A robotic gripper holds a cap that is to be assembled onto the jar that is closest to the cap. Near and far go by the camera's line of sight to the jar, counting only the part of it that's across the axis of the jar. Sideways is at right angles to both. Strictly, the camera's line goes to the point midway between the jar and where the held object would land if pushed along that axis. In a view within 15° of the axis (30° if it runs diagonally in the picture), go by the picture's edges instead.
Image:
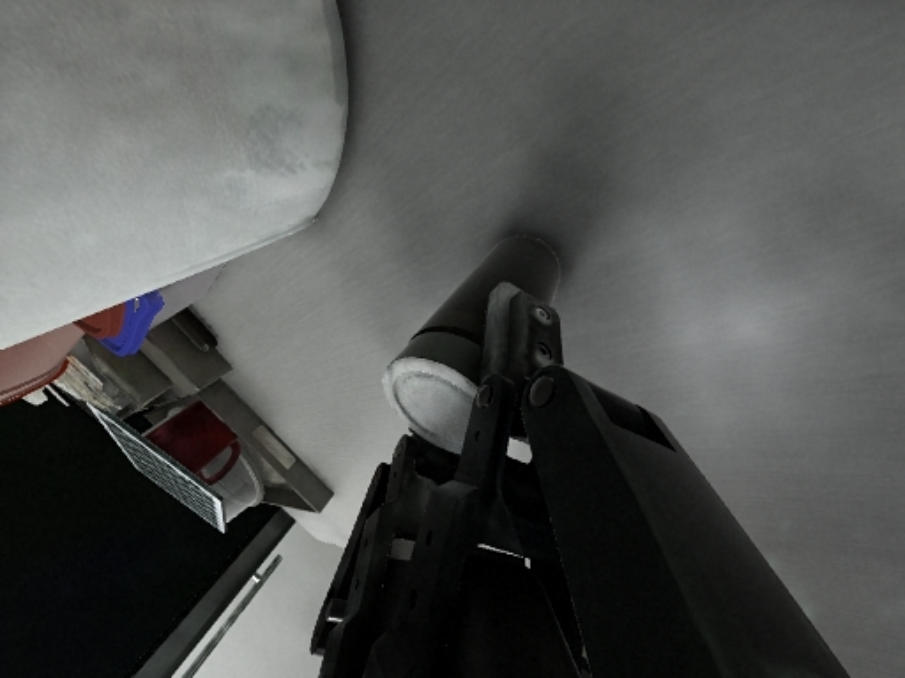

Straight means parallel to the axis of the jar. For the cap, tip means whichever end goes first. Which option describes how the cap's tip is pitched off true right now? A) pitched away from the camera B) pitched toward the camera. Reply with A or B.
B
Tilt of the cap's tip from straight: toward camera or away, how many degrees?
Toward, 4°
